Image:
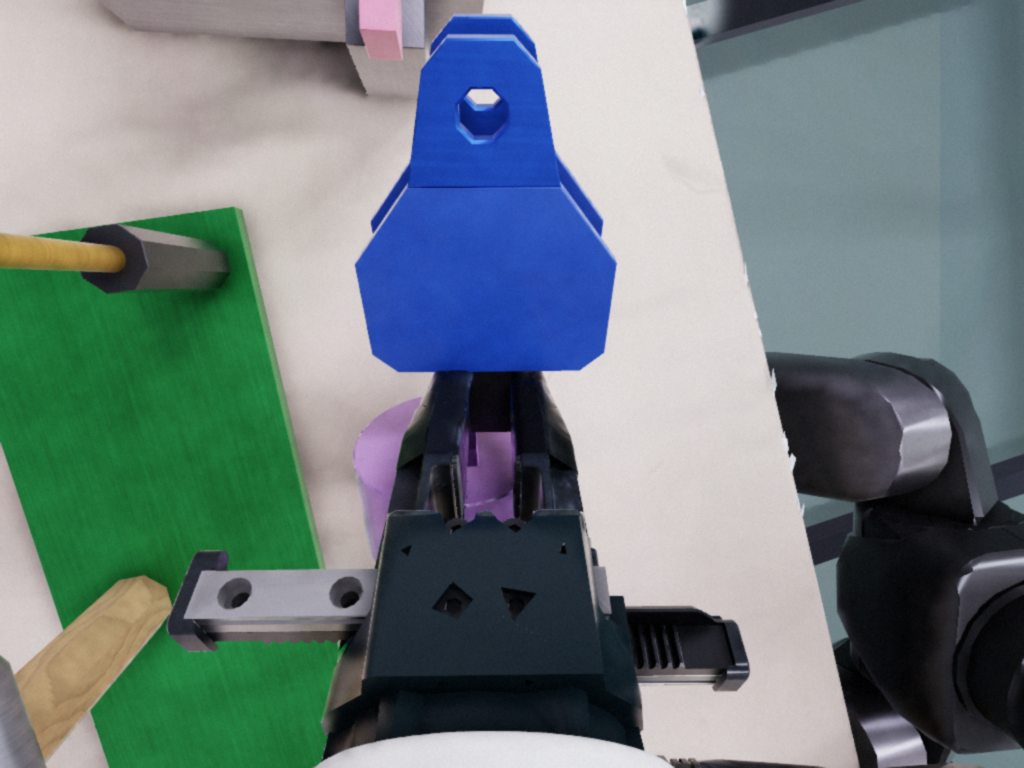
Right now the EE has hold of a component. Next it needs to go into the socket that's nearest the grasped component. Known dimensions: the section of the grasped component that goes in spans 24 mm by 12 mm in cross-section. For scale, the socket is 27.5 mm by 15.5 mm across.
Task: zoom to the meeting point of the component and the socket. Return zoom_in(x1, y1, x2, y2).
zoom_in(200, 60, 700, 560)
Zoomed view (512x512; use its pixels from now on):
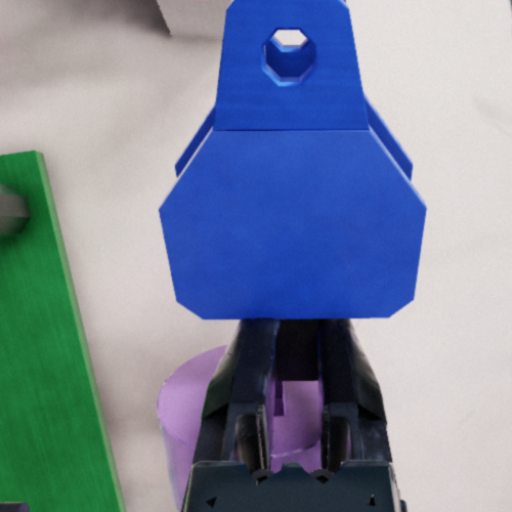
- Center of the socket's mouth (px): [258, 389]
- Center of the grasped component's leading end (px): [298, 353]
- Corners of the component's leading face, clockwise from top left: [279, 327], [317, 327], [318, 381], [276, 381]
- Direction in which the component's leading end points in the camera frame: [-0.01, 0.75, 0.66]
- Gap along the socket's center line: 12.8 mm
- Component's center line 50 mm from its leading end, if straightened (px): [294, 189]
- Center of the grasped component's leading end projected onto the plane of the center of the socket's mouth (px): [298, 387]
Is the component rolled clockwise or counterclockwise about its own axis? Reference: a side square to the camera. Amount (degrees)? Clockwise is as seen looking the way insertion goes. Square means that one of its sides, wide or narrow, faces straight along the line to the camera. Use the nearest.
Clockwise, 1 degree
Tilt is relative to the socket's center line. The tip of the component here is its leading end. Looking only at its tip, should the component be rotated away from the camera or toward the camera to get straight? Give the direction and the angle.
Toward the camera, 11°
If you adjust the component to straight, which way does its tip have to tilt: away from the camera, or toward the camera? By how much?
Toward the camera, 11 degrees
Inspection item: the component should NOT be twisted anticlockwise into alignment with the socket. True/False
False
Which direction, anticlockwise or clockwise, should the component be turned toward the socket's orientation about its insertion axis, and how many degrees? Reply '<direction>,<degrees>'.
anticlockwise,5
